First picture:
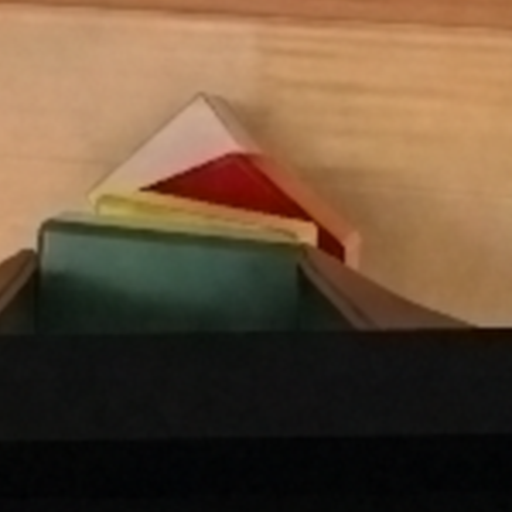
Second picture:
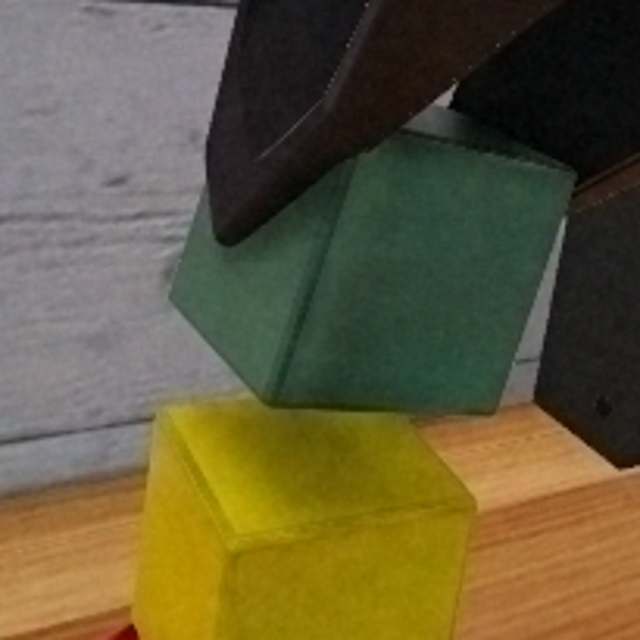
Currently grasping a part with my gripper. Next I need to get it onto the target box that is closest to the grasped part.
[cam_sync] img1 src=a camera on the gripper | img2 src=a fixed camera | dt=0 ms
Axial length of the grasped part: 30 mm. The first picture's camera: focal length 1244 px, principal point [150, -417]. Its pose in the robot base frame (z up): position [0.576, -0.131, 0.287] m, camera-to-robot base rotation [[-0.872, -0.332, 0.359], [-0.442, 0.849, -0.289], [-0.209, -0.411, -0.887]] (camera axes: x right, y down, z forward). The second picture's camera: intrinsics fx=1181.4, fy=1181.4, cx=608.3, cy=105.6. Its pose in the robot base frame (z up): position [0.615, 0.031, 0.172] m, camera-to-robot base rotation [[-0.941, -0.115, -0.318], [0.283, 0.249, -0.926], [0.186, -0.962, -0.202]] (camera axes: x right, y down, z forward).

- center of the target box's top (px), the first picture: [180, 337]
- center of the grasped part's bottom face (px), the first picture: [162, 350]
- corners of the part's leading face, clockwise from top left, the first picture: [58, 209], [284, 231], [274, 504], [30, 477]
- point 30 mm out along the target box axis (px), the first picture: [129, 371]
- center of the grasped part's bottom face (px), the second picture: [329, 361]
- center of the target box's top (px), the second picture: [316, 450]
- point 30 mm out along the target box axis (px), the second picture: [353, 205]
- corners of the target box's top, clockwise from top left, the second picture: [156, 404], [380, 380], [483, 498], [229, 543]
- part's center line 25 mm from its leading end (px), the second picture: [398, 153]
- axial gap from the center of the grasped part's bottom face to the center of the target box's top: 11.3 mm
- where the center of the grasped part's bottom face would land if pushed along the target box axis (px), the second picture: [315, 451]
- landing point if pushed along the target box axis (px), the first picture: [179, 338]
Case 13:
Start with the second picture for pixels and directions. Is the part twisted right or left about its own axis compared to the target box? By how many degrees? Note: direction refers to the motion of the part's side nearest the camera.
right, 5°
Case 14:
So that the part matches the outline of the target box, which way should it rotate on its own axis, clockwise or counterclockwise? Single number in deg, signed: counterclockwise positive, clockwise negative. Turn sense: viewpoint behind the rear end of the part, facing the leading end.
-5
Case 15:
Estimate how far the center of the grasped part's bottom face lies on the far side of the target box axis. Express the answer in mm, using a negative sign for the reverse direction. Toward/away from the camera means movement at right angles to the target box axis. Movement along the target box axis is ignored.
-0.3
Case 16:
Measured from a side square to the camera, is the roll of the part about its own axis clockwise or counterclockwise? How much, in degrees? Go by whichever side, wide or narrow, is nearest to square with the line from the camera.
counterclockwise, 33°
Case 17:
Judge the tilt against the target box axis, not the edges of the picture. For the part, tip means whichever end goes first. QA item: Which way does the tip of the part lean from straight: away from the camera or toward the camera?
The tip leans 7° toward the camera.
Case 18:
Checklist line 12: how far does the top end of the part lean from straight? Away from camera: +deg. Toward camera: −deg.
7°
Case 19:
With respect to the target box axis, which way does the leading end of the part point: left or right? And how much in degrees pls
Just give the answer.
left, 10°
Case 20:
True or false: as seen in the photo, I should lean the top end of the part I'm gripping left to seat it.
True
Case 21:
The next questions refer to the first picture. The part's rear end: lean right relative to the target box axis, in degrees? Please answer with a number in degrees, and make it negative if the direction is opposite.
12
